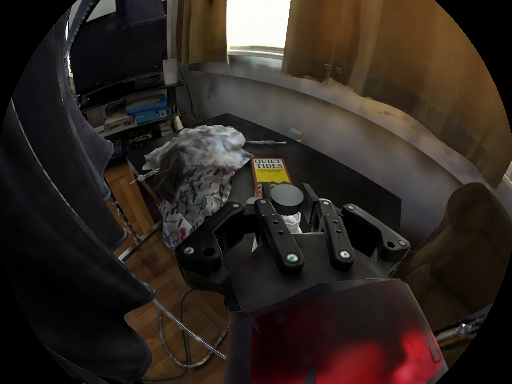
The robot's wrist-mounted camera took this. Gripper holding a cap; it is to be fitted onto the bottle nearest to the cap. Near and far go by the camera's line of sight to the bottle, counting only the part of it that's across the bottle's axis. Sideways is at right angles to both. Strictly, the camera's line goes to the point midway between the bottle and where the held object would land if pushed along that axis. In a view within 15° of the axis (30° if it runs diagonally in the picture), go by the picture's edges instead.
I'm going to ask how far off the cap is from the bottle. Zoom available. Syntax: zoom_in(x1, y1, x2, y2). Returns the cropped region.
zoom_in(230, 160, 330, 260)
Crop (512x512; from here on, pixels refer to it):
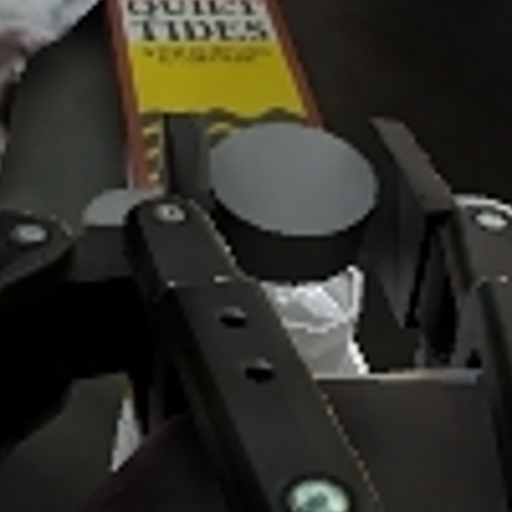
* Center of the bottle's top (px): (303, 281)
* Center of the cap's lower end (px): (283, 225)
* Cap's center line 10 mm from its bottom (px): (291, 184)
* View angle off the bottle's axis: 41°
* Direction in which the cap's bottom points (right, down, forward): [-0.03, 0.77, 0.64]
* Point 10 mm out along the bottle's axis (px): (315, 247)
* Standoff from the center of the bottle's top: 14 mm
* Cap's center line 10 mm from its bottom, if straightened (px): (295, 187)
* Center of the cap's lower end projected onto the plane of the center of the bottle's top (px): (267, 274)
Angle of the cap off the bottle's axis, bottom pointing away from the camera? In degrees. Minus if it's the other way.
-3
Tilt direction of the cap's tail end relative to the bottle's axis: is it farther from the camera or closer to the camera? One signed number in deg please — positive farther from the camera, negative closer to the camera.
3
